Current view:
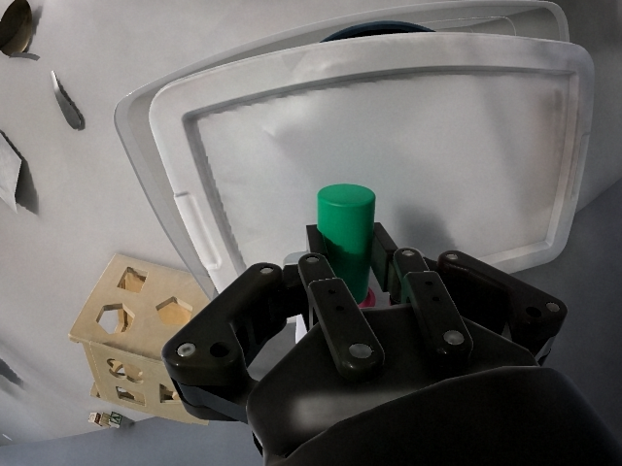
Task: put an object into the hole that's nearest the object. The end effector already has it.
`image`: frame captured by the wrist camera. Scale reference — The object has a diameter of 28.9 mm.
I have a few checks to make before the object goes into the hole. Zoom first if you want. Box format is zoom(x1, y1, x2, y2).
zoom(270, 140, 480, 350)
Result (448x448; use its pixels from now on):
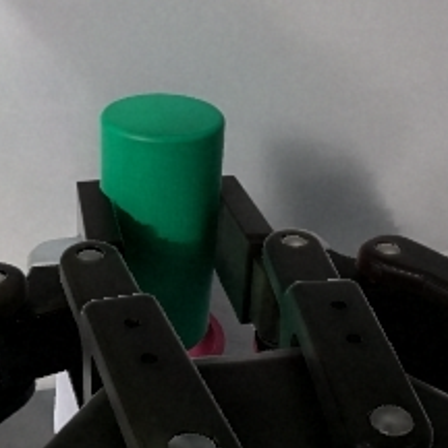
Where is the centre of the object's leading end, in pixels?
(155, 324)
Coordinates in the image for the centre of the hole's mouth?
(161, 332)
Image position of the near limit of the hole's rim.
(154, 371)
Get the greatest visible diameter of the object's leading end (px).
106 px
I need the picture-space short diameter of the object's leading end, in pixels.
66 px
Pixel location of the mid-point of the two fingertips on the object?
(155, 216)
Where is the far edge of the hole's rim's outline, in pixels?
(167, 298)
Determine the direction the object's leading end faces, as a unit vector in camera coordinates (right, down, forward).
[0.02, 0.88, 0.48]
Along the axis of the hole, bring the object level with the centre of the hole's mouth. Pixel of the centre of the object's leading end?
(153, 332)
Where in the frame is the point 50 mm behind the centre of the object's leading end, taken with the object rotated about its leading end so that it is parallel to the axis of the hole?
(183, 165)
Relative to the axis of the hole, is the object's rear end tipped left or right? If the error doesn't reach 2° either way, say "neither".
Left
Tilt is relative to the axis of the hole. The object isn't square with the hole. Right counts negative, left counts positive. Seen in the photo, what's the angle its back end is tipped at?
6°
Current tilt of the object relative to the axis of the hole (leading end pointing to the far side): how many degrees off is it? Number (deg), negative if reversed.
-3
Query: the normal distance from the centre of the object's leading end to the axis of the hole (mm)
2.2 mm
